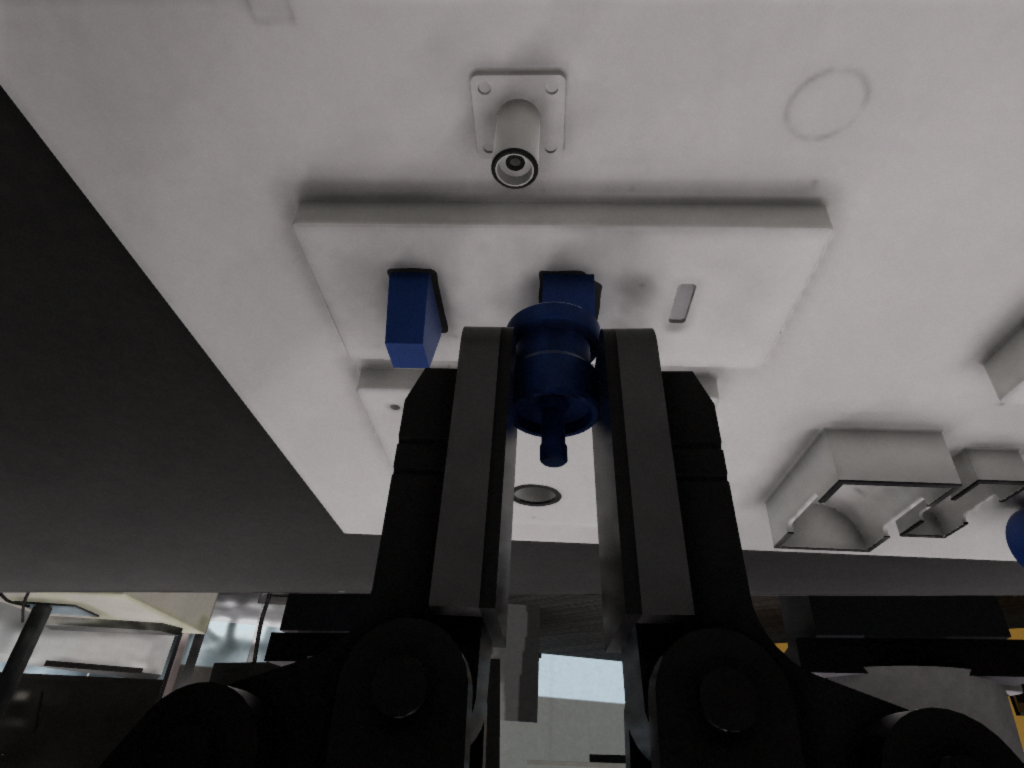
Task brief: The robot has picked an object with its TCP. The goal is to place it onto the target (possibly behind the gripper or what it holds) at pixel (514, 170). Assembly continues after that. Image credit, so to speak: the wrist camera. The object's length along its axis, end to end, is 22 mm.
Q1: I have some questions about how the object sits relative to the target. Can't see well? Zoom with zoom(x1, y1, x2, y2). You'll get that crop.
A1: zoom(380, 30, 910, 560)
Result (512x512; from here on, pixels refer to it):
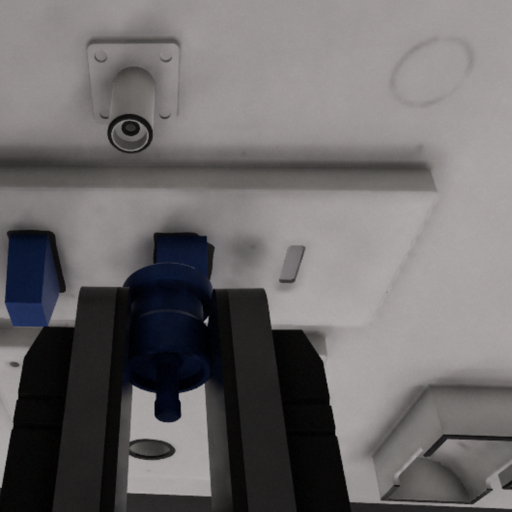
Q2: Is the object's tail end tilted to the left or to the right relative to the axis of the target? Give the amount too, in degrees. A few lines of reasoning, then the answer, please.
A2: Leading end at [167, 291]
20 mm back along its center line: [166, 403]
If it were straight, that would be at [164, 404]
The difference has a component of 2.1 px to the right
At about 7.24 px/mm, that's 2.1 / 7.24 = 0.3 mm
Its tail end leans asin(0.3 / 20) = 1° that way, so its leading end points to the left
Answer: 1° right
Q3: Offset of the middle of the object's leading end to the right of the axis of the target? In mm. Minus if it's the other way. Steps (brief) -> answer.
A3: Leading end at [167, 291], target at [130, 135]
Gap along the axis ≈ 33.1 mm
Pushed straight on, it lands at [170, 154]
Its miss has a component of 40.9 px to the right
Scale that way ≈ 5.36 px/mm
Offset = 40.9 / 5.36 = 7.6 mm
Answer: +7.6
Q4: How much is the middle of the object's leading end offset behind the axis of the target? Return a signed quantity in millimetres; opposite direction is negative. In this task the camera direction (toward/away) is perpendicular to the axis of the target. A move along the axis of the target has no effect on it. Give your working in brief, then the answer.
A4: Leading end at [167, 291], target at [130, 135]
Gap along the axis ≈ 33.1 mm
Pushed straight on, it lands at [170, 154]
Its miss has a component of 16.5 px away from the viewer
Scale that way ≈ 4.49 px/mm
Offset = 16.5 / 4.49 = 3.7 mm
Answer: +3.7
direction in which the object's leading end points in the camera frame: [0.04, -0.83, 0.56]
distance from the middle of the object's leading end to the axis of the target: 8.5 mm
